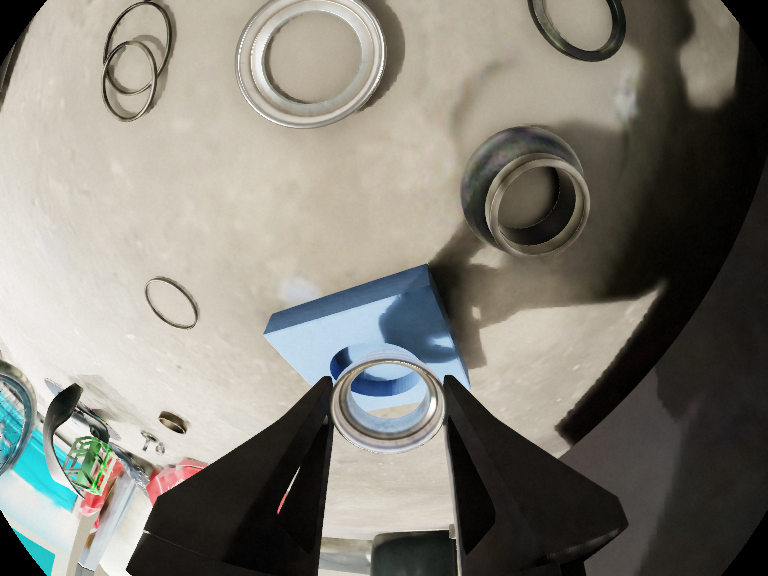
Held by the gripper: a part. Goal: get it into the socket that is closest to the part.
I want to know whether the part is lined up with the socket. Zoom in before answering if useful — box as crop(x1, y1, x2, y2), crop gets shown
crop(240, 270, 510, 540)
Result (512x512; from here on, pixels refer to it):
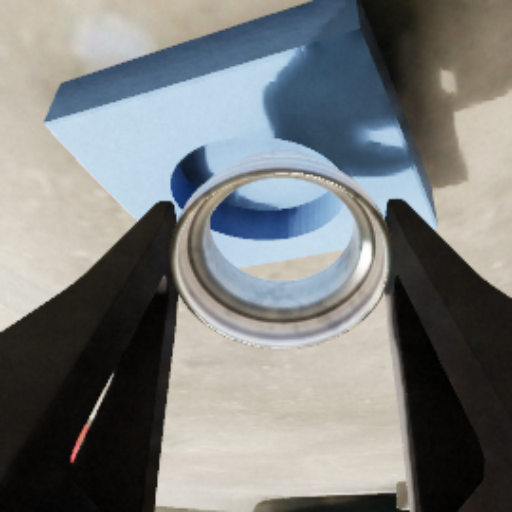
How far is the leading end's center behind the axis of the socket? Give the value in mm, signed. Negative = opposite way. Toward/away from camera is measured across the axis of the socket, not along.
-16.8
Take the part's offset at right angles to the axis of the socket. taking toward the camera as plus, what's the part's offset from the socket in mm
+16.8 mm
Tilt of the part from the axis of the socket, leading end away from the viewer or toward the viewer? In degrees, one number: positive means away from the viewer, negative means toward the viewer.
+27
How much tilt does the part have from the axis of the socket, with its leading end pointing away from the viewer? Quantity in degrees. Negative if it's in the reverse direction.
+27
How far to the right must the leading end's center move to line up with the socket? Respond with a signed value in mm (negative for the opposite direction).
-5.7
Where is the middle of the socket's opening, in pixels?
[258, 194]
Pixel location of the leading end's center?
[281, 222]
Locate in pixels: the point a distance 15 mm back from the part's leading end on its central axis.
[281, 261]
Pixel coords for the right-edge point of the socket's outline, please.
[346, 198]
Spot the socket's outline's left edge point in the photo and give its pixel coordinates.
[170, 188]
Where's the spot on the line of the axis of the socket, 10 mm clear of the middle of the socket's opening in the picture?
[255, 227]
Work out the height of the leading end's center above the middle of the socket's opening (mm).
18.9 mm
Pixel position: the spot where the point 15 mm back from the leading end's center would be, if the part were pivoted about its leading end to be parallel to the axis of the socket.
[279, 285]
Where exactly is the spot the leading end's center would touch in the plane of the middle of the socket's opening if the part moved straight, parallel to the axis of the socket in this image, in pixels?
[284, 154]
